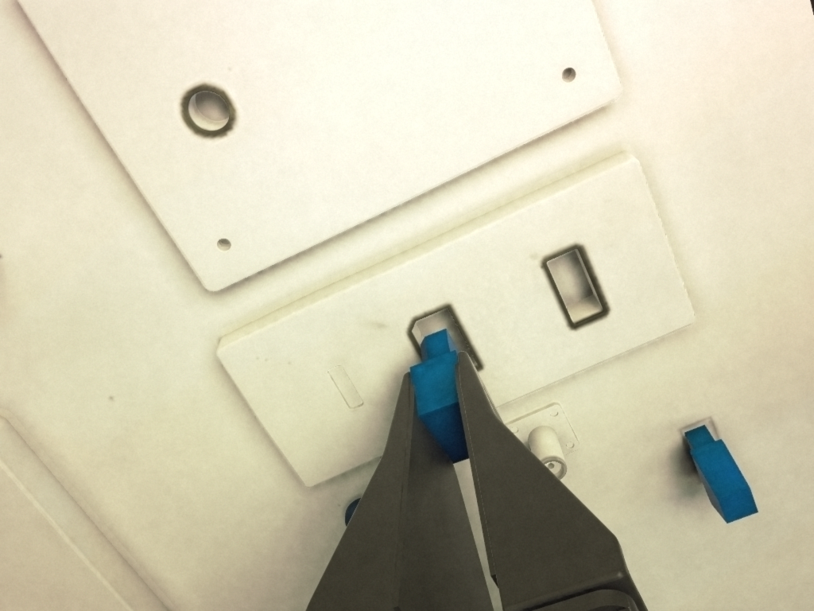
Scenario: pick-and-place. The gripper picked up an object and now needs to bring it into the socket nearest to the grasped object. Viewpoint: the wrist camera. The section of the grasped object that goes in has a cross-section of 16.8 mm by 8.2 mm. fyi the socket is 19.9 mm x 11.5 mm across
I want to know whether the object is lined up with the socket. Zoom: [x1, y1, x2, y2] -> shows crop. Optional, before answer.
[330, 270, 510, 450]
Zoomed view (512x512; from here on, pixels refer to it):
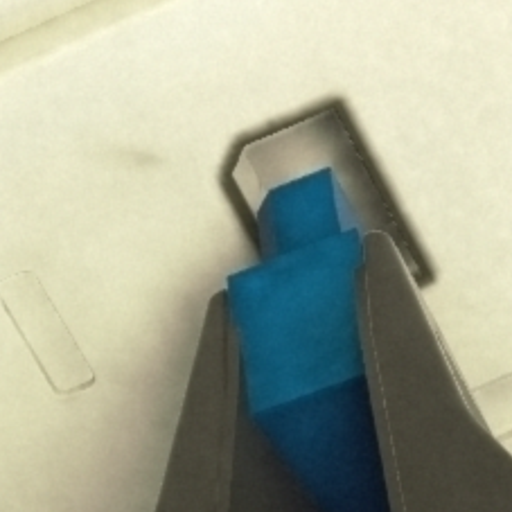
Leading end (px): (323, 239)
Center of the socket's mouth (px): (322, 218)
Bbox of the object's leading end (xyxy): [256, 169, 394, 301]
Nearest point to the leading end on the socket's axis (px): (326, 237)
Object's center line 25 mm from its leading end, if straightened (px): (351, 390)
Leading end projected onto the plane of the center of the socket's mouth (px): (319, 219)

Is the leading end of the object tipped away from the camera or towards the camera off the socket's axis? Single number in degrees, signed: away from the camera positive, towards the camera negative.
-16

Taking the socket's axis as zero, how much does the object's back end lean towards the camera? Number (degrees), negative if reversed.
-16

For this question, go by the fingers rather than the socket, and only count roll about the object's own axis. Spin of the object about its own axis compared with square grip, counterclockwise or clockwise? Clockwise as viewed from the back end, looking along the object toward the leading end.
Clockwise
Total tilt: 16 degrees
